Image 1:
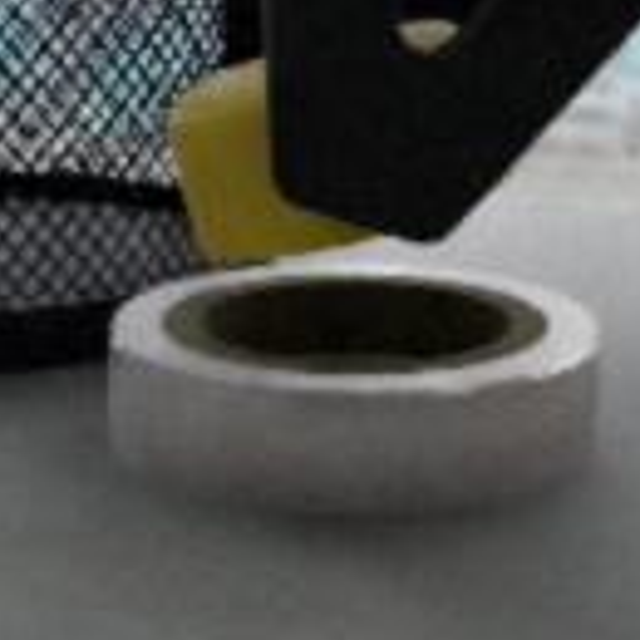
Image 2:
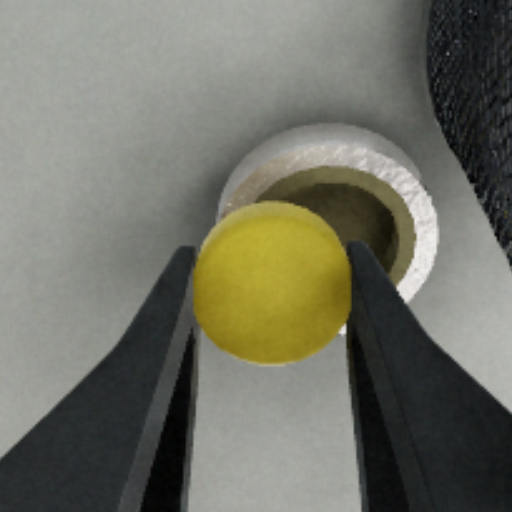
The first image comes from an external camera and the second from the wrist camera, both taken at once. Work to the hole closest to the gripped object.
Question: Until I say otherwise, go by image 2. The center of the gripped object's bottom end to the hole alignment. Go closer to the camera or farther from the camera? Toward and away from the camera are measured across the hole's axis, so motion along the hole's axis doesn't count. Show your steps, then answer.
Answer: Image 2: leading end at (271, 274), hole at (327, 247)
Image 1: leading end at (355, 202), hole at (354, 319)
Let g be the gap along the axis, d the offset away from image 2's camera, and s the offset to the right in image 2
s ≈ -11.4 mm
In image 2 it looks 3.8 mm out along the axis: 0.5 g + 0.86 d + 0.06 s = 3.8
In image 1 it looks 10.3 mm out along the axis: 0.97 g + 0.06 d + 0.25 s = 10.3
Solving: g = 13.7 mm, d = -2.8 mm
Answer: farther
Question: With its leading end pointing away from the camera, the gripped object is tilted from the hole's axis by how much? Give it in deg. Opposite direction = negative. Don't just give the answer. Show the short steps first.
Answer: If it were straight, the gripped object would be seen about 32° from end-on
It's seen about 17° from end-on
Its back end leans 32 - 17 = 15° closer to the camera, so its leading end points farther from the camera
Answer: 15
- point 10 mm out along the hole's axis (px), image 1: (355, 217)
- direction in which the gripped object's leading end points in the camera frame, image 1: [0.25, 0.94, 0.23]
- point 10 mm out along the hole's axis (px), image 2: (331, 271)
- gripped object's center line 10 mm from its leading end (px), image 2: (272, 290)
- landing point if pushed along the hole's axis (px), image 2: (272, 240)
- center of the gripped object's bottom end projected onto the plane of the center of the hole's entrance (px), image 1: (354, 353)
